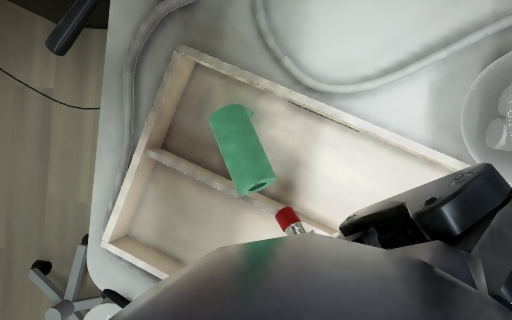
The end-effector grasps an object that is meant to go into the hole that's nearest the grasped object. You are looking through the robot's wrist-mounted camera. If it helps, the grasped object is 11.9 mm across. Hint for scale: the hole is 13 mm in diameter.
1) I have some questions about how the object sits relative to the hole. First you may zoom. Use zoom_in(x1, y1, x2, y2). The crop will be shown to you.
zoom_in(220, 120, 330, 230)
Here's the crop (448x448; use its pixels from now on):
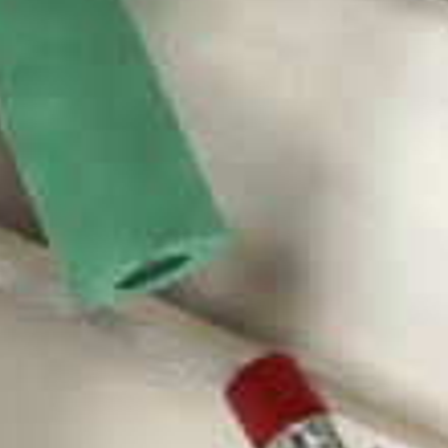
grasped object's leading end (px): (253, 369)
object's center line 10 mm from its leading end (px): (289, 426)
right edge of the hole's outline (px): (190, 256)
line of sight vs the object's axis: 69.3°
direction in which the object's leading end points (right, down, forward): [-0.47, -0.72, 0.52]
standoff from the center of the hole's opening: 23 mm
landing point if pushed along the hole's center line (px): (191, 229)
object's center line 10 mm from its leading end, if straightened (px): (282, 434)
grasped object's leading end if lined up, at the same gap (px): (208, 402)

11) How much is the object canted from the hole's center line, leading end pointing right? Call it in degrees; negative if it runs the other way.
-7.9

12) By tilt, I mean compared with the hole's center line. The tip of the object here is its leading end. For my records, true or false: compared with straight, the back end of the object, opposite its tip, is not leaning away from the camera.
True

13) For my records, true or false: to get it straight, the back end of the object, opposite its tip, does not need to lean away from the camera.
False

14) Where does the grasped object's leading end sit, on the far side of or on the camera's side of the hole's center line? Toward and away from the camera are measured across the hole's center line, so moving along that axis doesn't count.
camera's side
